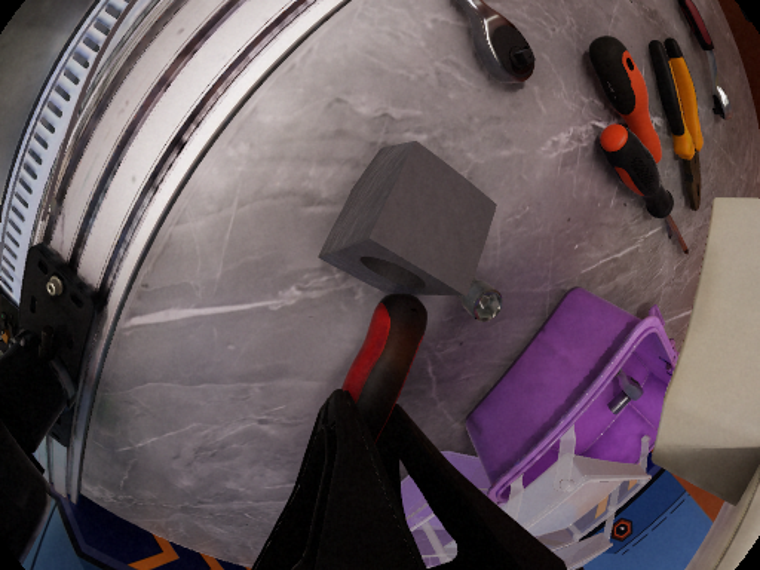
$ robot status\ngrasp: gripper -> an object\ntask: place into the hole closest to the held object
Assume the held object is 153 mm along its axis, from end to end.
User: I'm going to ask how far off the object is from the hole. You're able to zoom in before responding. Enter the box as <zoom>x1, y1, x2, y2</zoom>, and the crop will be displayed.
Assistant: <zoom>260, 220, 520, 480</zoom>
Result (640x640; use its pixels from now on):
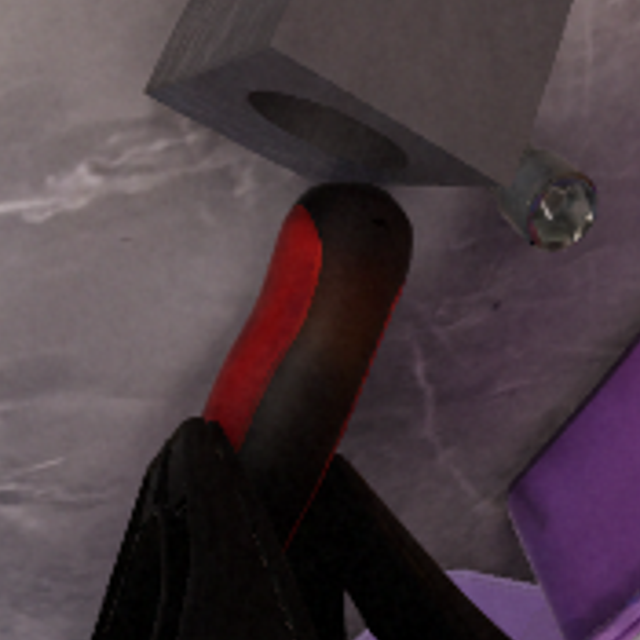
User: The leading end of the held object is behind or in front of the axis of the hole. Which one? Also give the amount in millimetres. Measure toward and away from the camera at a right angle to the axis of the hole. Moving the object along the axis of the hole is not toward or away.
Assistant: 7.2 mm behind
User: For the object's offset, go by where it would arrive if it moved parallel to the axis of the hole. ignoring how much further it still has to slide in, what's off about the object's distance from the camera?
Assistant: it's too far
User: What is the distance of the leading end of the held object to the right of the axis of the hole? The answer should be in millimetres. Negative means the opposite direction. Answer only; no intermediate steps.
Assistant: 8.8
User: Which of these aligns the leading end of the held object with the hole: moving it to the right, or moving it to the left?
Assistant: Left
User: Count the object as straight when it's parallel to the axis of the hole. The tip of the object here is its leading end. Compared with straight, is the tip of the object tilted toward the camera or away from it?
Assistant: The tip is tilted 3° away from the camera.
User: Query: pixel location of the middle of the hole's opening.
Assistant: (327,132)
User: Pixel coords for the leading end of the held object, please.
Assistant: (368,190)
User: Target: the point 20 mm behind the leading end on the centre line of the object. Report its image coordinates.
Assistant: (318,314)
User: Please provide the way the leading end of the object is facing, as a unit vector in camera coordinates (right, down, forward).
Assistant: [0.38, -0.89, 0.25]
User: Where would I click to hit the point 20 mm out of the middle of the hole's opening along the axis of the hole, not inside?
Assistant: (271,262)
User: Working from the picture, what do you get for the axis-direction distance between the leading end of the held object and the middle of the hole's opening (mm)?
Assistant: 4.0
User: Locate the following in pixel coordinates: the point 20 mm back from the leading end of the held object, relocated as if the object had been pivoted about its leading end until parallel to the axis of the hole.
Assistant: (317,314)
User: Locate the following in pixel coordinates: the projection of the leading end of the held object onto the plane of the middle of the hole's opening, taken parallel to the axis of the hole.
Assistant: (378,166)
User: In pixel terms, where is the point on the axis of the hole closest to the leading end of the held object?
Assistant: (316,157)
